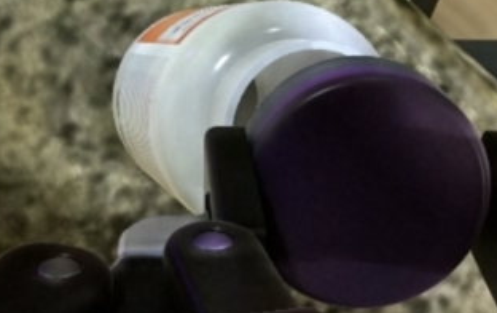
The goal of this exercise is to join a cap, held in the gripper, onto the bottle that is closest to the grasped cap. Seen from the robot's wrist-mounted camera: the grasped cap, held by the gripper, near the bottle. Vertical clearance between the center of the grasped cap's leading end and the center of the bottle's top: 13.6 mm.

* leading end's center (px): (352, 168)
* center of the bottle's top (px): (315, 134)
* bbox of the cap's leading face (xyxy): [236, 54, 468, 276]
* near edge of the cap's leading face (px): (244, 129)
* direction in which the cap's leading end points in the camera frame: [-0.03, -0.24, 0.97]
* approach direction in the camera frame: [-0.19, -0.04, 0.98]
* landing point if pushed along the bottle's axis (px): (326, 159)
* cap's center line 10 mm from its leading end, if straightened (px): (374, 176)
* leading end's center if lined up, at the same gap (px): (340, 141)

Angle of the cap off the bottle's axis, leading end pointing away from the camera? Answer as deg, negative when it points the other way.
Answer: 5

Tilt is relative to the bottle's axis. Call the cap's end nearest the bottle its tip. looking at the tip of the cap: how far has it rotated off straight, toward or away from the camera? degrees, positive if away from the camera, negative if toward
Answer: +5°

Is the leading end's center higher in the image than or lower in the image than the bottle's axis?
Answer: lower

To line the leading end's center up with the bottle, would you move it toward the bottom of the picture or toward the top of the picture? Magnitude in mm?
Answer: up, 3.6 mm

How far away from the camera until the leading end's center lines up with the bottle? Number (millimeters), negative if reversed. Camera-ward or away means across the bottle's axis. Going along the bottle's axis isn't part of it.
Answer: -3.6

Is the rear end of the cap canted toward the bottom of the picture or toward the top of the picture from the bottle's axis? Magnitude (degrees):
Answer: down, 14°
